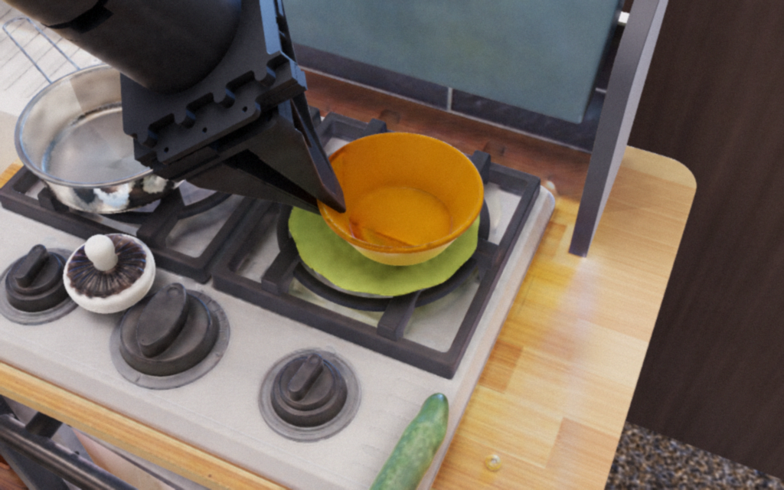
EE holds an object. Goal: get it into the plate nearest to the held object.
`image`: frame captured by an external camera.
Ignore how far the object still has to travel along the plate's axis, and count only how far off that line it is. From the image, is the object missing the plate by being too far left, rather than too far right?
No

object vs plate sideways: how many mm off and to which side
5.6 mm, right

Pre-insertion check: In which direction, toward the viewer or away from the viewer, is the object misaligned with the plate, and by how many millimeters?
Toward the viewer, 17.1 mm

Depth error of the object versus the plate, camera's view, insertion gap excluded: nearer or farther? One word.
nearer

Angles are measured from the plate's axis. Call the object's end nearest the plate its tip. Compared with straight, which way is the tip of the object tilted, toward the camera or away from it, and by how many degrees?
Toward the camera, 4°
